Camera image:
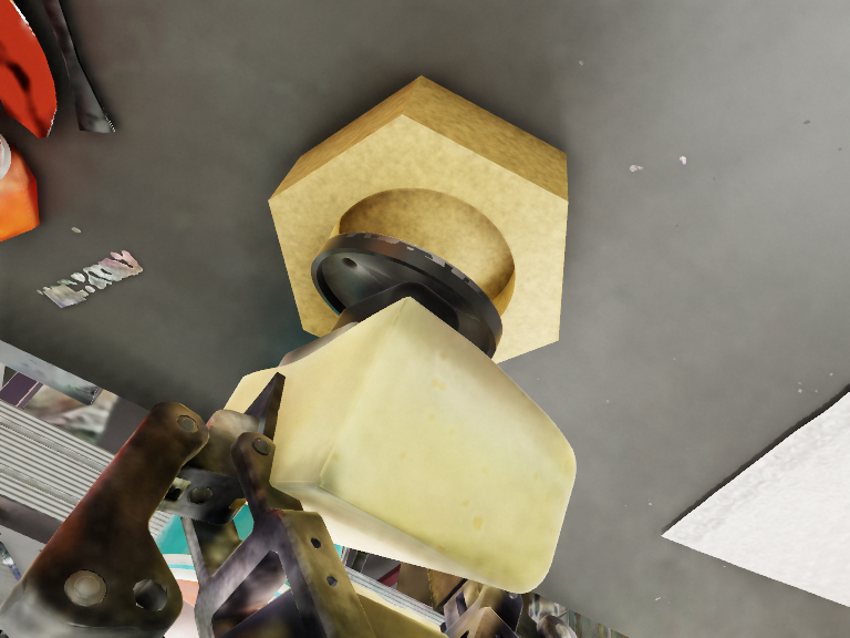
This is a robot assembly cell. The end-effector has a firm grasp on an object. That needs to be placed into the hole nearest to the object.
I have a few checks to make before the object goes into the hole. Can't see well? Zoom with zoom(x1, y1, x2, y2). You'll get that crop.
zoom(190, 0, 680, 490)
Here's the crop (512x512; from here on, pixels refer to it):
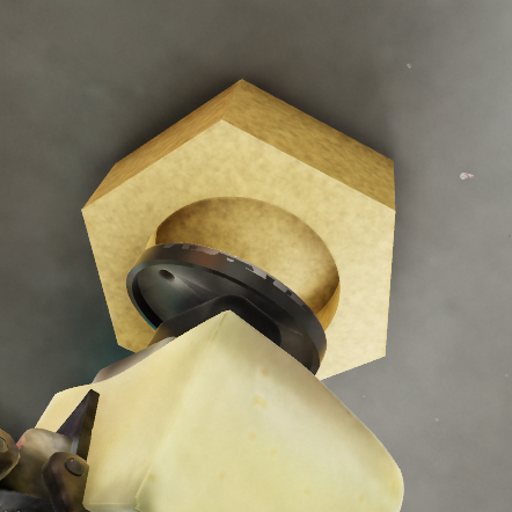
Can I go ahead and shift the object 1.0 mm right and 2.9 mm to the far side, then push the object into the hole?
Not yet. Tilt the object's tail end 10° right and 24° to the near side, pivoting on its leading end. Then make that move, and push it straight in.
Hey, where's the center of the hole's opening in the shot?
(239, 287)
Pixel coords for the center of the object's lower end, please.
(229, 311)
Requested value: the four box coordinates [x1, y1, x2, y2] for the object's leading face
[136, 241, 327, 369]
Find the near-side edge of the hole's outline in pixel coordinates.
(264, 201)
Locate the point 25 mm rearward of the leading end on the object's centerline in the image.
(196, 374)
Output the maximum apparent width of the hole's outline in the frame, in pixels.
201
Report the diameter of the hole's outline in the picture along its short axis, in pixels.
161
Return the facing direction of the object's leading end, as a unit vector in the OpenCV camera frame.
[0.40, -0.81, 0.43]
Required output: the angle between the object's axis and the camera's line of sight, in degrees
64
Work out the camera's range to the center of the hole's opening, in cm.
22.9 cm
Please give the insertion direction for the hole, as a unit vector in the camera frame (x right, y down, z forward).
[0.16, -0.63, 0.76]
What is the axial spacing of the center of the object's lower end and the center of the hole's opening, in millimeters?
18.7
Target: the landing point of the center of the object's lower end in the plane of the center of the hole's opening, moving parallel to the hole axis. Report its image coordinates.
(238, 279)
